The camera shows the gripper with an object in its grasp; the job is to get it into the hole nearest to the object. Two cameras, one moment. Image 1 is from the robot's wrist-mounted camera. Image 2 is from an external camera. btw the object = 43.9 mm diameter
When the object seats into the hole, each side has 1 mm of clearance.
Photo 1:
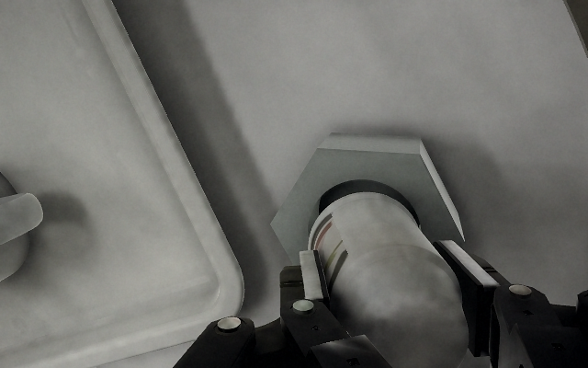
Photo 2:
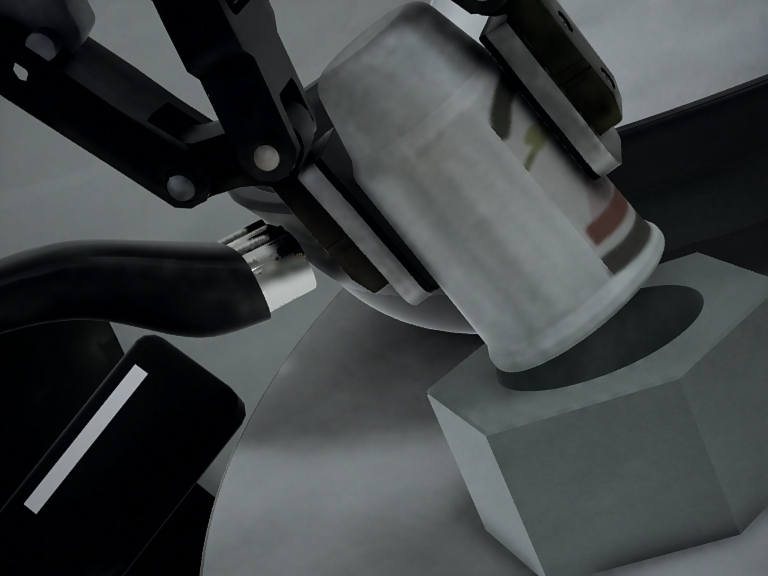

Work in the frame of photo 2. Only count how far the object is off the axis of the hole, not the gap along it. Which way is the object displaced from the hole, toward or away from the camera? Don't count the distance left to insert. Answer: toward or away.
away
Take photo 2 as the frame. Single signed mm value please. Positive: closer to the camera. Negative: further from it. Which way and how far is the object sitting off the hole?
-1.9
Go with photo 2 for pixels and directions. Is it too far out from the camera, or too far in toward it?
Too far out from the camera, 1.9 mm.
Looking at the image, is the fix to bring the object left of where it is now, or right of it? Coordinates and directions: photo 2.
The fix is to bring it right.
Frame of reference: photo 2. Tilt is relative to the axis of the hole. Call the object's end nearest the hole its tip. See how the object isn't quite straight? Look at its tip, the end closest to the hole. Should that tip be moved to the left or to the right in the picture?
Left
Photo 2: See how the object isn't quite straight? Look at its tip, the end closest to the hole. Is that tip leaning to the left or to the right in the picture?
Right
